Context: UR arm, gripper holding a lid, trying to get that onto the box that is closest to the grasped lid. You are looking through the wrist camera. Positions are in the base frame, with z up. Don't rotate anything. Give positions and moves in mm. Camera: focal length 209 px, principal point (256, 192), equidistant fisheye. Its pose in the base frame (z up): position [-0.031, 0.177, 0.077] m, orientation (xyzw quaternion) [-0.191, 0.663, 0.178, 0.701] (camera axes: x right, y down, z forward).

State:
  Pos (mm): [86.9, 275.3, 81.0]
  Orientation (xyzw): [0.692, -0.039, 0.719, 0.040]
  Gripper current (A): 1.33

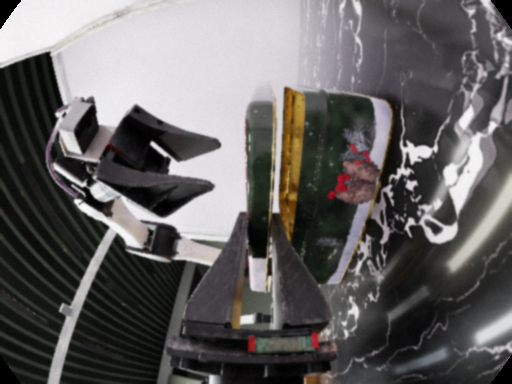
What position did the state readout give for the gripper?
[86.9, 275.3, 81.0]
